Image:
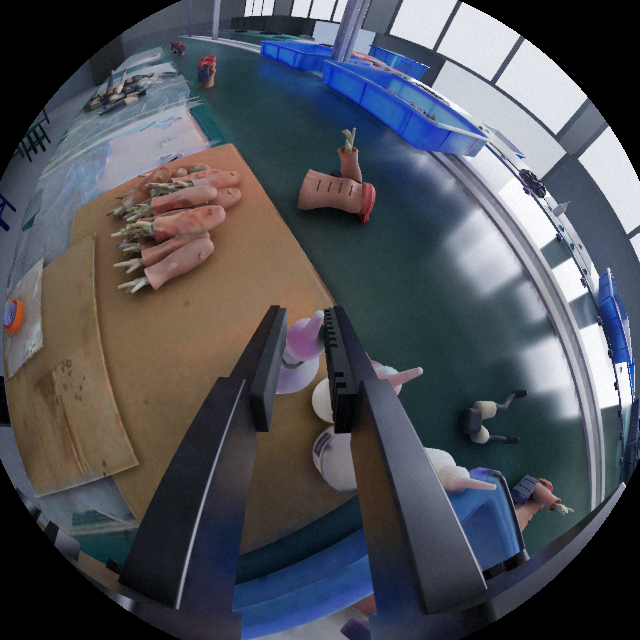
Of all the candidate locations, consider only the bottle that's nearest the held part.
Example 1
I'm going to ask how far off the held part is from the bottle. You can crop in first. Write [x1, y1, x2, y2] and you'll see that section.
[250, 300, 350, 400]
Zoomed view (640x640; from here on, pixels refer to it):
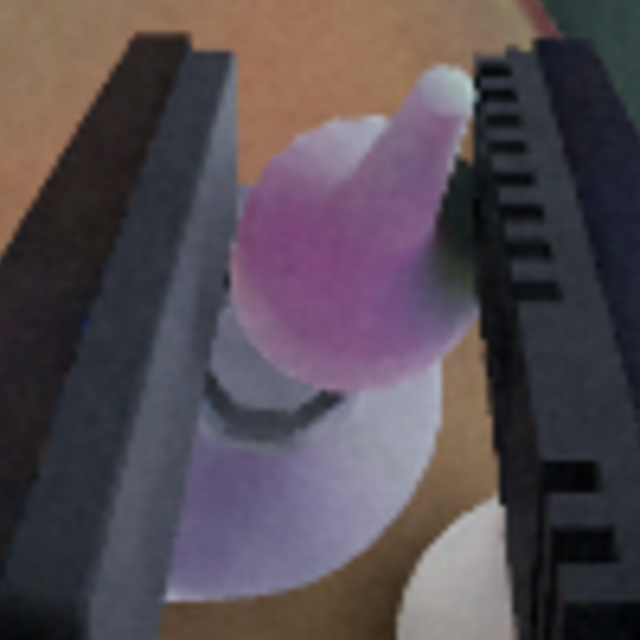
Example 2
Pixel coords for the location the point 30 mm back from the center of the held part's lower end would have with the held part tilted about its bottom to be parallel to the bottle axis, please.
(432, 131)
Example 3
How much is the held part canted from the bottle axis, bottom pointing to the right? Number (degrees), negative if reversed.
1.2
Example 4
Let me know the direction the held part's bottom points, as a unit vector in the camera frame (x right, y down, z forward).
[-0.18, 0.34, 0.92]
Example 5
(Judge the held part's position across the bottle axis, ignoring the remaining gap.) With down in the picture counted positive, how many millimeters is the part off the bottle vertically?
-5 mm
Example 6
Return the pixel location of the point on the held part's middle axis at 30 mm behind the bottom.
(420, 123)
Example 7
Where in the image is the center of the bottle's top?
(271, 342)
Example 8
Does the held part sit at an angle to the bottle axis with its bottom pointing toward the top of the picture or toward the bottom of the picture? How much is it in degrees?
down, 0.7°
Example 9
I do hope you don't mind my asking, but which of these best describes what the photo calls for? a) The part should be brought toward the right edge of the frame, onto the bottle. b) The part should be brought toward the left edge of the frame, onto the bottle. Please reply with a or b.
b
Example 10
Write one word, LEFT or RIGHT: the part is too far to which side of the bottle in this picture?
RIGHT
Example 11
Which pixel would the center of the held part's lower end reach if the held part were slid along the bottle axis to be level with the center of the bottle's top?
(346, 281)
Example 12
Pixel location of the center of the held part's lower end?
(349, 276)
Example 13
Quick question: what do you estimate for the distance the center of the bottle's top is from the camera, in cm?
10.4 cm
